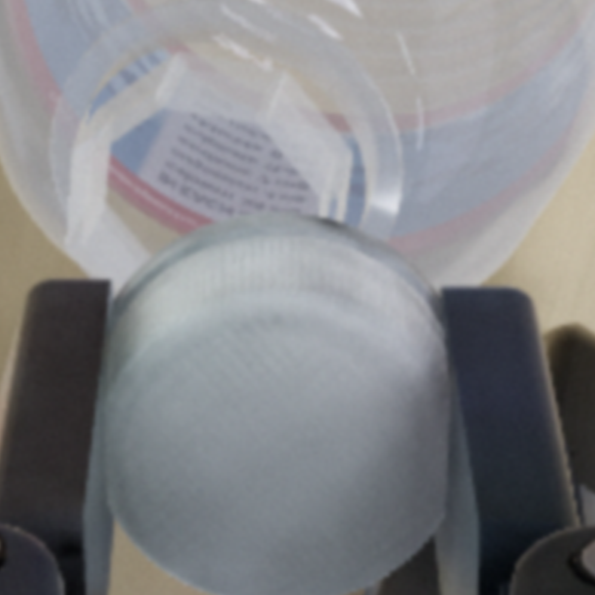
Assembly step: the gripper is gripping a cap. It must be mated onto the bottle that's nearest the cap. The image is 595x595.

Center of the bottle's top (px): (199, 222)
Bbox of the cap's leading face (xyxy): [94, 210, 460, 531]
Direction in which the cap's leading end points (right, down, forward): [0.01, -0.42, 0.91]
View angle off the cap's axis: 29°
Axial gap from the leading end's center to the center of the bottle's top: 1.02 cm
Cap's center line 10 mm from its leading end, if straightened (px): (255, 441)
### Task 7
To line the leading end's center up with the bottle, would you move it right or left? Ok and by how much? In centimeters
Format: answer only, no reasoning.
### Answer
Left, 1.03 cm
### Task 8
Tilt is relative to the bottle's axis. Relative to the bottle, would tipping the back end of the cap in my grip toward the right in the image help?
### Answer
No
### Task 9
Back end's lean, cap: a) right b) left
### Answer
a
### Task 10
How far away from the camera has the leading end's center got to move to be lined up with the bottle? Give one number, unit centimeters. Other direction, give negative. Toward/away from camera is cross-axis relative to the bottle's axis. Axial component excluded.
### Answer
-0.48
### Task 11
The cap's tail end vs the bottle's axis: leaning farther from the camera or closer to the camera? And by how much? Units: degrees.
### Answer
Closer, 4°
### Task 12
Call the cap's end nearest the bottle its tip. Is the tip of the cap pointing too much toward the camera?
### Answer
No
